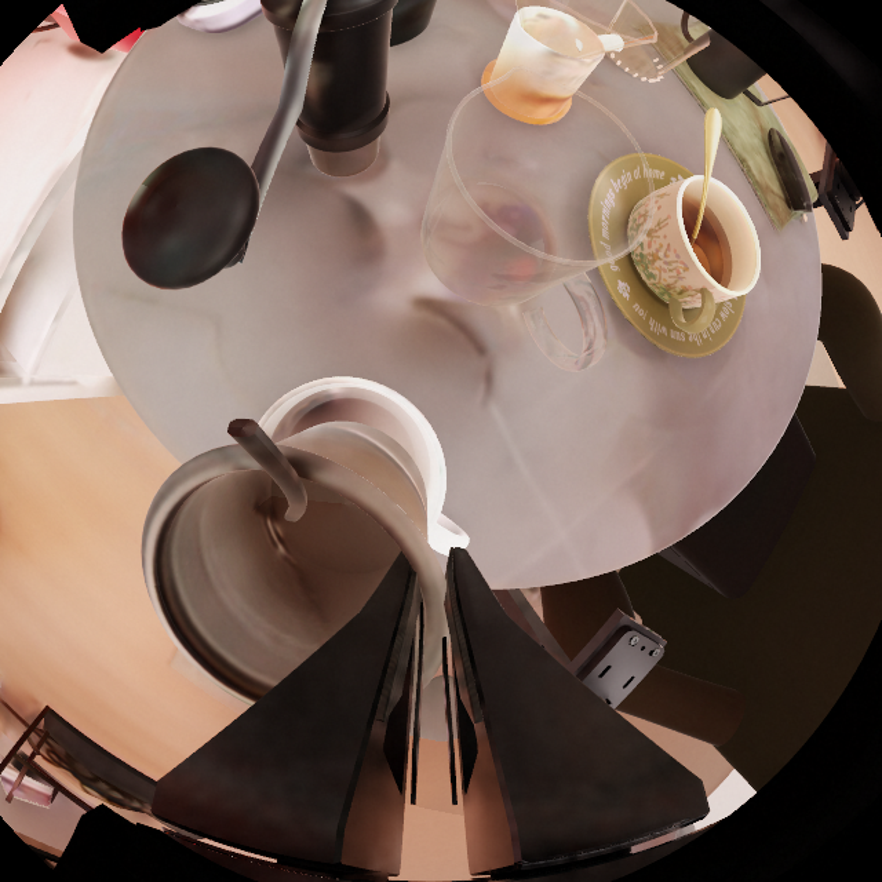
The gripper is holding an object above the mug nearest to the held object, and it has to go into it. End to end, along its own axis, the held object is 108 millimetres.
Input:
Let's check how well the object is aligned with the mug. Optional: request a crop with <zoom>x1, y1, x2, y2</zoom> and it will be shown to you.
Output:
<zoom>140, 250, 680, 790</zoom>
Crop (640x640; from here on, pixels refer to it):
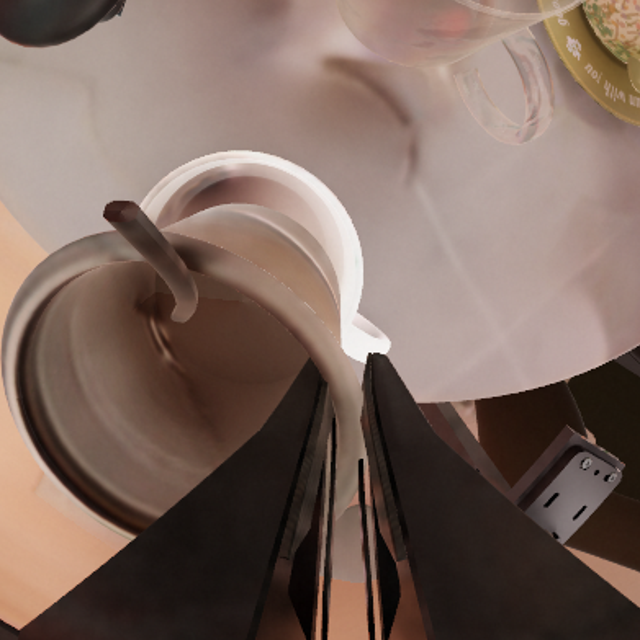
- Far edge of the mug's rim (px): (211, 378)
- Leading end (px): (243, 299)
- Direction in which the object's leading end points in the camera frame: [-0.02, -0.18, 0.98]

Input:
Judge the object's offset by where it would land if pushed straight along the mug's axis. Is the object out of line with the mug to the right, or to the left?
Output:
right

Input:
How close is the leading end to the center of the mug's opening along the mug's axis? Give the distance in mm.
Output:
Can't tell exactly from this far: probably 18 to 39 mm. A closer look would help.

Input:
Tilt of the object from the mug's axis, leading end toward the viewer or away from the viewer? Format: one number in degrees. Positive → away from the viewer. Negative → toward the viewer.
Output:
-5

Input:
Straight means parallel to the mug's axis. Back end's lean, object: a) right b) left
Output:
b

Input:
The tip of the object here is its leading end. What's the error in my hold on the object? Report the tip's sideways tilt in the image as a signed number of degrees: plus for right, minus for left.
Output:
7°
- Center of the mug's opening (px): (240, 276)

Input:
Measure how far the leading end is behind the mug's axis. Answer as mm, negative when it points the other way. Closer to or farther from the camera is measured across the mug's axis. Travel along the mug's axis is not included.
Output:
2

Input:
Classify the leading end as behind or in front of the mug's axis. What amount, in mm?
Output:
2 mm behind
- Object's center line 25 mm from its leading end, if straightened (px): (237, 322)
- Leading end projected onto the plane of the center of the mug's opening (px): (247, 284)
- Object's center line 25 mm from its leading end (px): (227, 325)
